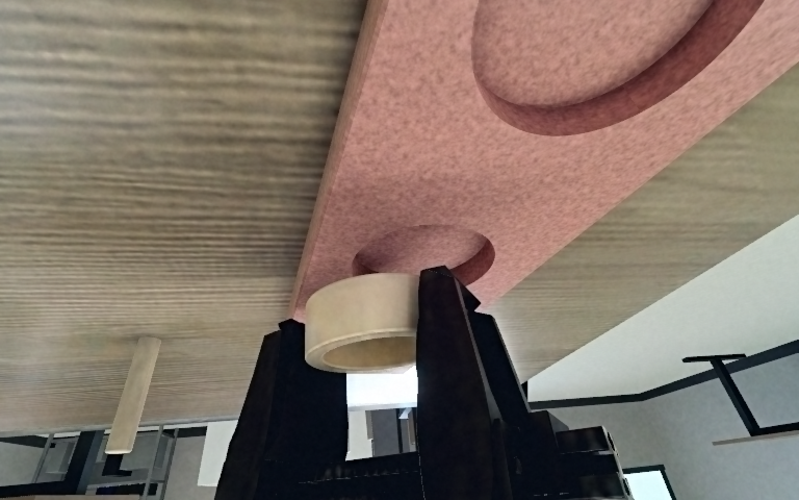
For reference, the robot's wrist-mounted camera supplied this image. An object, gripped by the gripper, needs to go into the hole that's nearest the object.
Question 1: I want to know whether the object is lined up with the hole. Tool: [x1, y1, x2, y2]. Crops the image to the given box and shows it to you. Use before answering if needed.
[240, 40, 610, 410]
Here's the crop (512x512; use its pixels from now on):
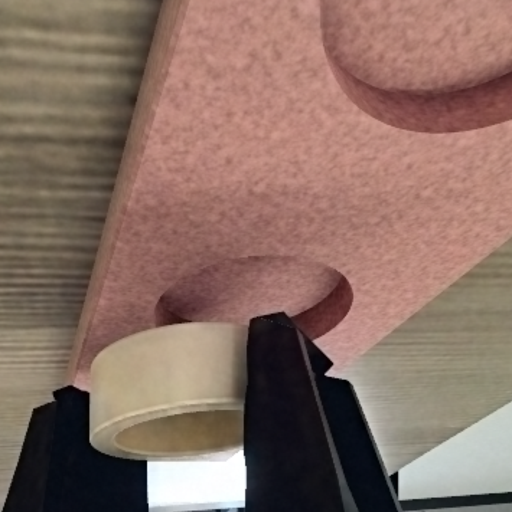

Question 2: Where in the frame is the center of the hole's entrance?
[253, 314]

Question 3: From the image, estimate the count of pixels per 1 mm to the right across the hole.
4.4

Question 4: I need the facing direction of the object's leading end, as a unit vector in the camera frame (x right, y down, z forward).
[-0.11, -0.86, 0.50]

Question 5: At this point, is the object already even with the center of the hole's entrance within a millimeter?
no

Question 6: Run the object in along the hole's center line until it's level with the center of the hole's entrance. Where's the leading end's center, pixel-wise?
[187, 316]

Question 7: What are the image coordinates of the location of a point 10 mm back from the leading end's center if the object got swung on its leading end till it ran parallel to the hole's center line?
[193, 410]

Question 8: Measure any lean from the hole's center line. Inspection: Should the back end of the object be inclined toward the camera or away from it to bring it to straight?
The back end should be inclined 3° toward the camera.

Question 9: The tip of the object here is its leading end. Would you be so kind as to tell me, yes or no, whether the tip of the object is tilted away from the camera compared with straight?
No

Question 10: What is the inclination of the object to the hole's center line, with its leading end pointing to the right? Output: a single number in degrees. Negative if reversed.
-1

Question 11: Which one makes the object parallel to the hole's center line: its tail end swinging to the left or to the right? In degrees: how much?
1 degree left

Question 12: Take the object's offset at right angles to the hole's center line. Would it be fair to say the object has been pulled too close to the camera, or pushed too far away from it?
pulled

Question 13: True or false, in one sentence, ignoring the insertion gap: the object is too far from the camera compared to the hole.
False, it is not too far from the camera.
